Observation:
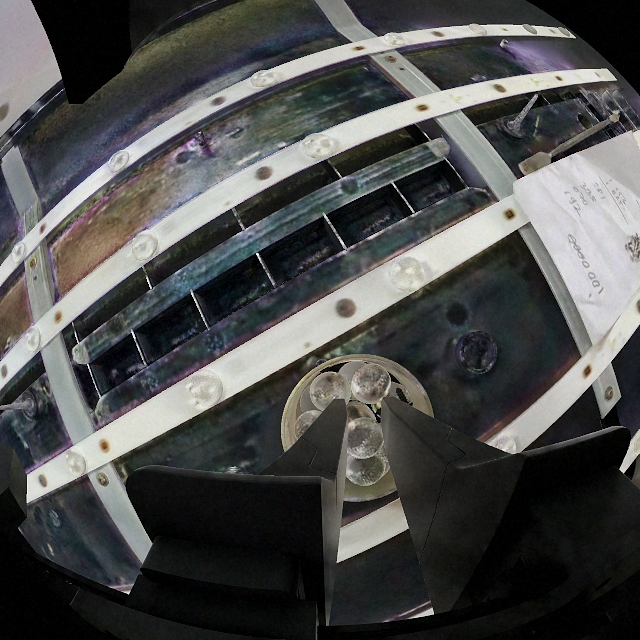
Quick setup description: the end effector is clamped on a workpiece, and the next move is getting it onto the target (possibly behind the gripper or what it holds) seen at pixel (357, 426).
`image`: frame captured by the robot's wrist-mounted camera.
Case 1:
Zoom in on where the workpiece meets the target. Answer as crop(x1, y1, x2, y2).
crop(300, 390, 400, 490)
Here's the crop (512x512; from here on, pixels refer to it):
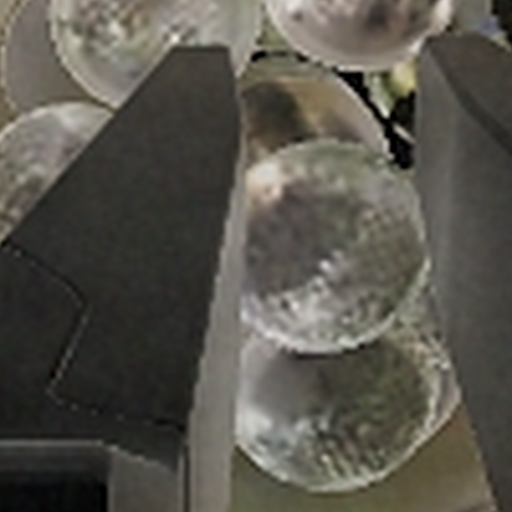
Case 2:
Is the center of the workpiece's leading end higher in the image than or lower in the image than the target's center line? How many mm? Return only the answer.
3.3 mm lower
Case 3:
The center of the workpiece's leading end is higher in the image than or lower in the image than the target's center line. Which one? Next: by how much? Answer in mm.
3.3 mm lower
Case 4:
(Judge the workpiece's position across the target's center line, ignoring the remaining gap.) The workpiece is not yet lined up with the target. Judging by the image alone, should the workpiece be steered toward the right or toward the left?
Toward the left
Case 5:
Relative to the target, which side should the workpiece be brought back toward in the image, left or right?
Left
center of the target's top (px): [292, 187]
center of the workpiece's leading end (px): [321, 244]
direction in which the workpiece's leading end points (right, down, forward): [0.01, 0.12, 0.99]
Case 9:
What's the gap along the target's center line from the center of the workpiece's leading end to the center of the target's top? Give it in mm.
Unclear from nearly end-on: probably 2 to 15 mm. A look from the side would settle it.
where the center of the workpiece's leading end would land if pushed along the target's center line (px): [315, 230]
